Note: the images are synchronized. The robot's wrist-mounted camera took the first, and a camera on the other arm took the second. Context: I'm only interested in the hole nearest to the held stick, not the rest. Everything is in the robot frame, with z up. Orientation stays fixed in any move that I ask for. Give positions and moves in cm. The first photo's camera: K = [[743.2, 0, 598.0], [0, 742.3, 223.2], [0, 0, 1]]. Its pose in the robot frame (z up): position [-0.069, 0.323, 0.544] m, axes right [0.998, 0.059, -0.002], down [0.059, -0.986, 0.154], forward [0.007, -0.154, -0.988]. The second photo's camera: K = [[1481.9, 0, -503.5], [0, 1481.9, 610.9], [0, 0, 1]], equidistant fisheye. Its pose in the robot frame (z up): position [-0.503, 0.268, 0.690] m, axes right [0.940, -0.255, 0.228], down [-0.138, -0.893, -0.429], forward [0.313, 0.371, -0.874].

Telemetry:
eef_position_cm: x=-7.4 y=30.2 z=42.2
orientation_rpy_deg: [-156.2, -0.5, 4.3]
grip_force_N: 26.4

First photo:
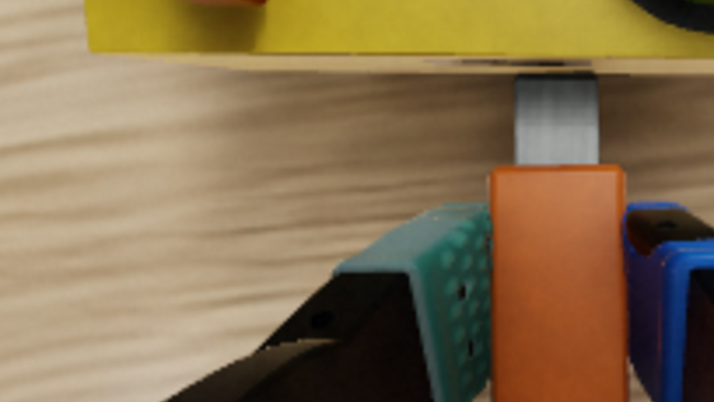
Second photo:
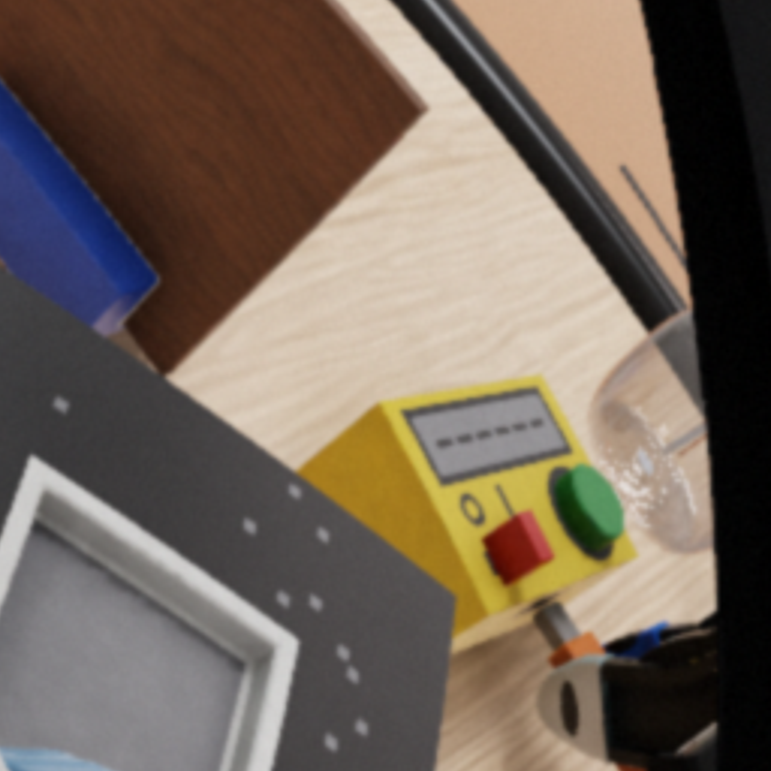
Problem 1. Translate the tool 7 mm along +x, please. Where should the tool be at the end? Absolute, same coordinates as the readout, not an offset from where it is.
x=-6.7 y=30.2 z=42.2

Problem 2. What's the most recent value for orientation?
[-156.2, -0.5, 4.3]
